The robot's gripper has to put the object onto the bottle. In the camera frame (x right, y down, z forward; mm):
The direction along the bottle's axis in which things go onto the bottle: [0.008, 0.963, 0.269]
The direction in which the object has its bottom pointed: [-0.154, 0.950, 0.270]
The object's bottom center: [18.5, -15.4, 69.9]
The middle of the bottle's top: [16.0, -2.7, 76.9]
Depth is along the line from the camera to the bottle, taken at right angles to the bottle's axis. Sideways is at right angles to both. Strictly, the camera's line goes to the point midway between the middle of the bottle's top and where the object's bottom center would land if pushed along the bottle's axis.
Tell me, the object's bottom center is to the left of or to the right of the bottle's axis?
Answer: right

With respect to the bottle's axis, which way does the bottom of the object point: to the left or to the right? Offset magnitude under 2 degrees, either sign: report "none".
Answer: left

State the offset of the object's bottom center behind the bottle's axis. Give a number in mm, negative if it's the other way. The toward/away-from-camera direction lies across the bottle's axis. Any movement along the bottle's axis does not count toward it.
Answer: -2.7
